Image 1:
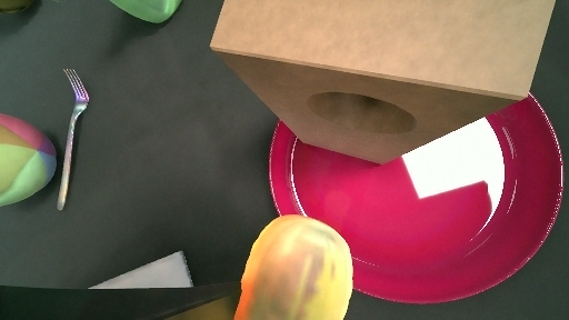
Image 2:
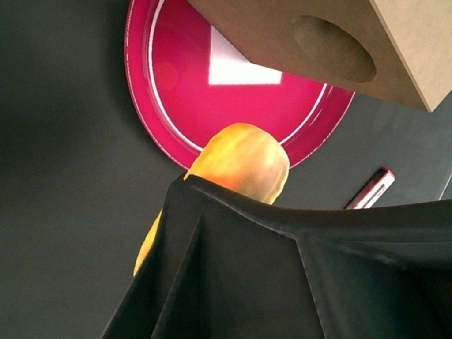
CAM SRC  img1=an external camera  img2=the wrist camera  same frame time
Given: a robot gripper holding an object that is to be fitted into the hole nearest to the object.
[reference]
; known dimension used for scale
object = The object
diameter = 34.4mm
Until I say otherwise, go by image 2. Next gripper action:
Move the object 5.7 mm further from the camera. Then push it straight in.
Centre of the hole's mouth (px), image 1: [356, 116]
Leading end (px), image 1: [313, 219]
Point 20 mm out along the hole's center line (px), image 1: [340, 170]
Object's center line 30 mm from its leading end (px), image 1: [286, 307]
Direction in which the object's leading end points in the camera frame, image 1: [0.30, -0.95, 0.02]
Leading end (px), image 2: [269, 133]
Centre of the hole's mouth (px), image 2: [331, 51]
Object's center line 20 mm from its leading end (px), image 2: [237, 174]
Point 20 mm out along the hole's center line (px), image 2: [297, 95]
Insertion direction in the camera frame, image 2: [0.59, -0.79, -0.16]
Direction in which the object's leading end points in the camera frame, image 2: [0.60, -0.79, -0.16]
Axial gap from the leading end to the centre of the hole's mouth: 38.5 mm
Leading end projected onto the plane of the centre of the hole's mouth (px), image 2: [335, 47]
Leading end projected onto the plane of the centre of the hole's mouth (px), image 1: [348, 109]
